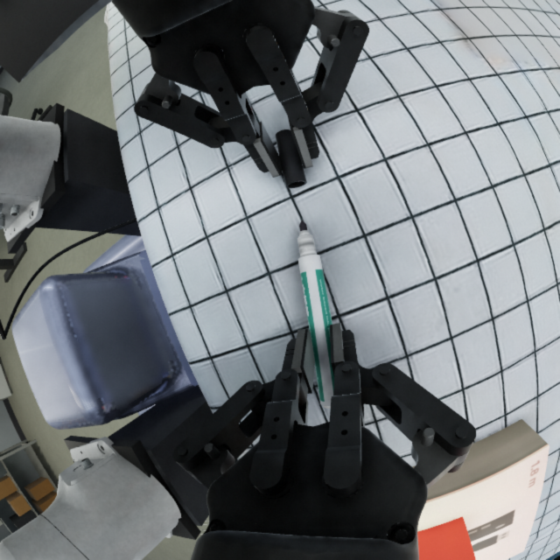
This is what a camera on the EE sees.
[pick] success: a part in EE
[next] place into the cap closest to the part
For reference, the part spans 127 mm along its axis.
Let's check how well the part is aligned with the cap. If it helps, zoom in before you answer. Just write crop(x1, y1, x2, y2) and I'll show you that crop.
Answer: crop(230, 150, 340, 260)
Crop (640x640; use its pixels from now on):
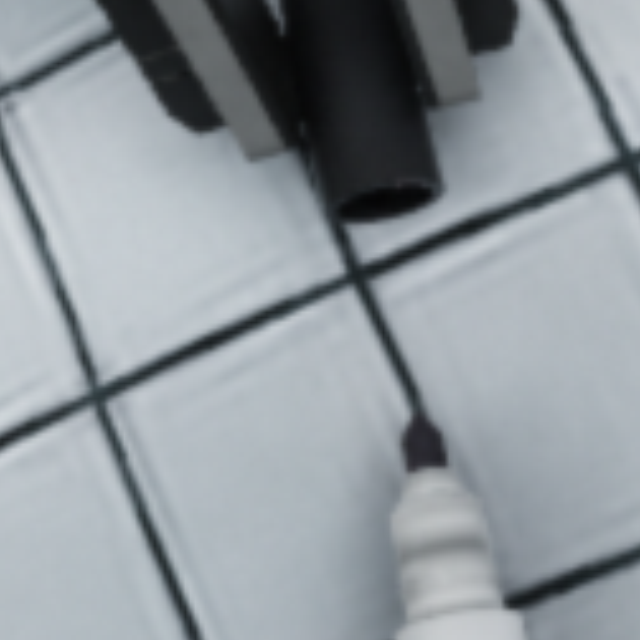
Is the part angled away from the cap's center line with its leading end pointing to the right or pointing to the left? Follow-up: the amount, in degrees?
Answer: right, 1 degree
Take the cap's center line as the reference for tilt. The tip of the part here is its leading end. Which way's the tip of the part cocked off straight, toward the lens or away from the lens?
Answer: Away
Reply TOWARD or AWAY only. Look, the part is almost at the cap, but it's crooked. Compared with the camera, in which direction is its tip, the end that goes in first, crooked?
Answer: AWAY
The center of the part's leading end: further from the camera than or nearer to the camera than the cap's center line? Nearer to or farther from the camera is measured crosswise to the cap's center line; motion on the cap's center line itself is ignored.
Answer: nearer
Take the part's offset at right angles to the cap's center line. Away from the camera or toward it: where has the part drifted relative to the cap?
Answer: Toward it
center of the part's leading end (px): (416, 413)
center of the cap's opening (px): (384, 202)
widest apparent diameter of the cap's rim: 98 px
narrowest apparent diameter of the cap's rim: 30 px
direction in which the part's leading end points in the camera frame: [-0.16, -0.98, 0.13]
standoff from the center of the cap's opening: 28 mm
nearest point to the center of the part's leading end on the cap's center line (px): (434, 417)
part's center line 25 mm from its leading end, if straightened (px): (461, 619)
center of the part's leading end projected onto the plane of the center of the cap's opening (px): (366, 193)
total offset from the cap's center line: 5 mm
